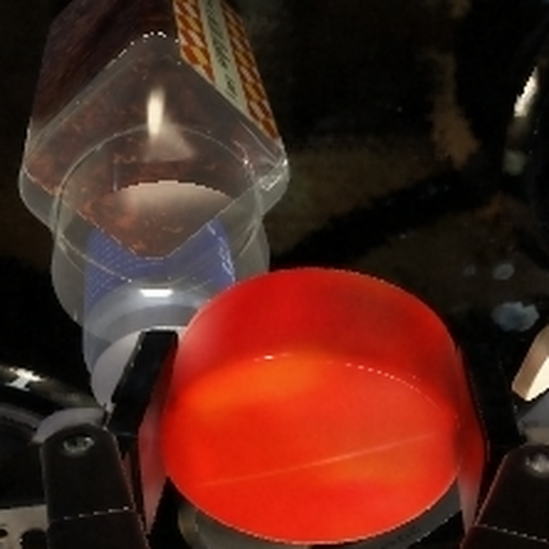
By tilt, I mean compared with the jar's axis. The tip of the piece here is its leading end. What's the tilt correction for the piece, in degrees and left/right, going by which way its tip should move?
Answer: 14° left
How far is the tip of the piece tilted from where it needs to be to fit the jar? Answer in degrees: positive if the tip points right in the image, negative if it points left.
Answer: +14°
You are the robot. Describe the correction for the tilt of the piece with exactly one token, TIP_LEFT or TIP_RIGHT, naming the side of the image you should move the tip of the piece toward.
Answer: TIP_LEFT
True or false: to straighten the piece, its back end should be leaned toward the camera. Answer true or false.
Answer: false
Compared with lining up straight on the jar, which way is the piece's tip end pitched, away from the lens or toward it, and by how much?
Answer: Away from the lens, 6°
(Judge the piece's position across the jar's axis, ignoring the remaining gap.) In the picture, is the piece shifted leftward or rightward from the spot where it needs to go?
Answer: It's shifted rightward.
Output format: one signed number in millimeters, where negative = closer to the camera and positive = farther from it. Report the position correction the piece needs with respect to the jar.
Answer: -3
